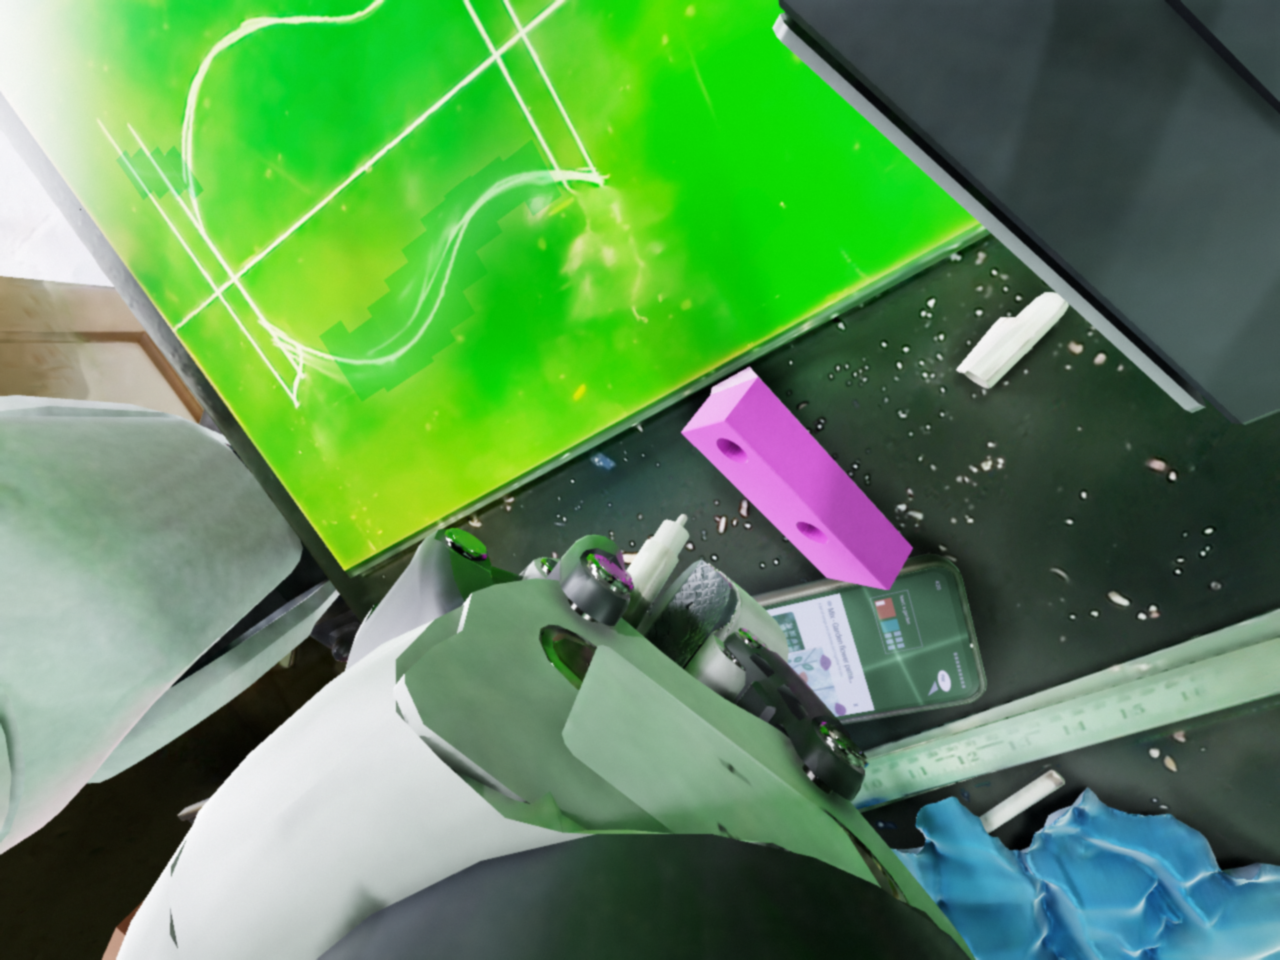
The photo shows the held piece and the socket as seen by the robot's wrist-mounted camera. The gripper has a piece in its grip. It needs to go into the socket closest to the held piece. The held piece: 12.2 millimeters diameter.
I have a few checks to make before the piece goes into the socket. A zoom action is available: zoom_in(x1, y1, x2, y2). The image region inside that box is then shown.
zoom_in(540, 380, 800, 640)
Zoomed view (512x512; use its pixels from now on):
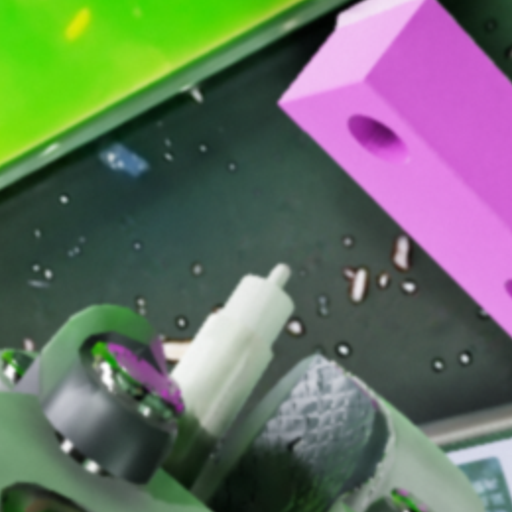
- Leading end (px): (286, 265)
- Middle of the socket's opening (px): (378, 139)
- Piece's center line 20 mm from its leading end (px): (225, 361)
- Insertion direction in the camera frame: [0.60, -0.75, 0.27]
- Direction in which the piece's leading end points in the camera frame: [0.53, -0.74, 0.41]
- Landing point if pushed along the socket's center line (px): (382, 136)
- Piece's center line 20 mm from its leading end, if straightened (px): (216, 359)

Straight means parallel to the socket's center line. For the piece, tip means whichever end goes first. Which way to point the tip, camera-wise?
Toward the camera.

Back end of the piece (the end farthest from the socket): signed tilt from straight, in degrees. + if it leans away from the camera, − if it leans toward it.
-8°

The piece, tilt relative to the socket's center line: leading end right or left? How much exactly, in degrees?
4 degrees left

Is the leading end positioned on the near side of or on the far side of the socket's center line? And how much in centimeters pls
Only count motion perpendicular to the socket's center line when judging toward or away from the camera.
0.22 cm to the near side

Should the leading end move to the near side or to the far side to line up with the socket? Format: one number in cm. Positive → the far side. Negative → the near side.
0.22
